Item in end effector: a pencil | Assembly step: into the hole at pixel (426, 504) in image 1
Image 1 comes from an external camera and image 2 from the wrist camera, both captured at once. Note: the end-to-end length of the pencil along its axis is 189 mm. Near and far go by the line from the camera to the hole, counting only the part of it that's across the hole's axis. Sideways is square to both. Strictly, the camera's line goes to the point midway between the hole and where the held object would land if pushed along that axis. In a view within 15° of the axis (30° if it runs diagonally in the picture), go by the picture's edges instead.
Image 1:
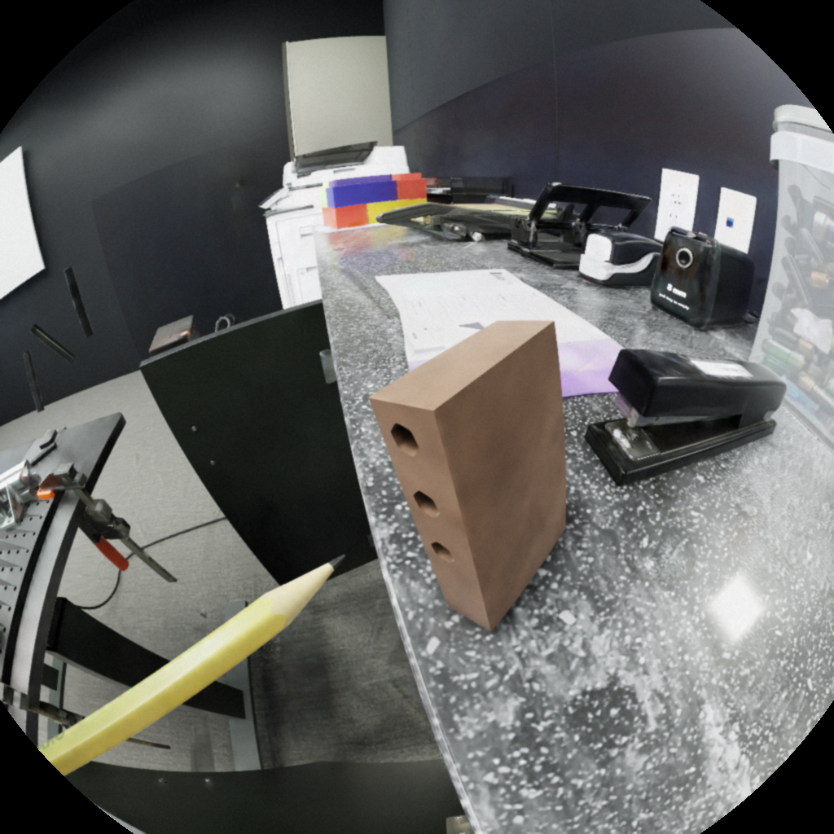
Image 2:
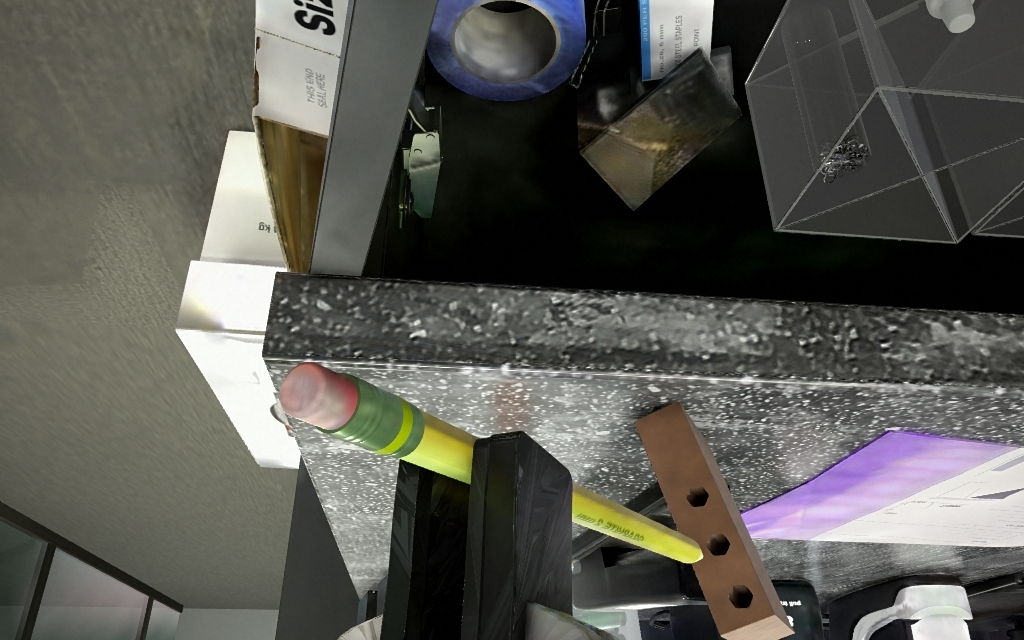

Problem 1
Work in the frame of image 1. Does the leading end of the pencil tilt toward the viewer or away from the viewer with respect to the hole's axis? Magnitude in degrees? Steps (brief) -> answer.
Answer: If it were straight, the pencil would be seen about 80° from end-on
It's seen about 75° from end-on
Its tail end leans 80 - 75 = 5° toward the viewer, so its leading end points away from the viewer
=> 5° away

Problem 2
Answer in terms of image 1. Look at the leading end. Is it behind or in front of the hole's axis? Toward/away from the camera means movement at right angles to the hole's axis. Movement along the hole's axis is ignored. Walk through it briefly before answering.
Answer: Image 1: leading end at (344, 555), hole at (426, 504)
Image 2: leading end at (703, 557), hole at (718, 544)
Let g be the gap along the axis, d the offset away from image 1's camera, and s the offset downward in image 1
s ≈ -3.1 mm
In image 1 it looks 17.9 mm out along the axis: 0.9 g + 0.43 d + 0.01 s = 17.9
In image 2 it looks -6.2 mm across the axis (right is positive): 0.92 d - 0.39 s = -6.2
Solving: g = 23.8 mm, d = -8.1 mm
=> in front

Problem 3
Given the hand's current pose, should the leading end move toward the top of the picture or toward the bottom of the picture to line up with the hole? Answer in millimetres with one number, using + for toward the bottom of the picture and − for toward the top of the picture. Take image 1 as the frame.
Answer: 3.1
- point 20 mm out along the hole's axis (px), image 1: (363, 560)
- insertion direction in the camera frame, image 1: [0.67, -0.49, 0.56]
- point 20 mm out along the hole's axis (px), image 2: (705, 532)
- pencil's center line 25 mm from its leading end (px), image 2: (681, 548)
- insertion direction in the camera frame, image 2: [0.42, 0.44, 0.80]
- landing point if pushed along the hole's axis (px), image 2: (718, 570)
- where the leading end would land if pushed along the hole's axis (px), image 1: (428, 483)

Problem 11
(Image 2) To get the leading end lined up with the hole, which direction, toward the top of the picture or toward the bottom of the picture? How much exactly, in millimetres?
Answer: 8.6 mm up
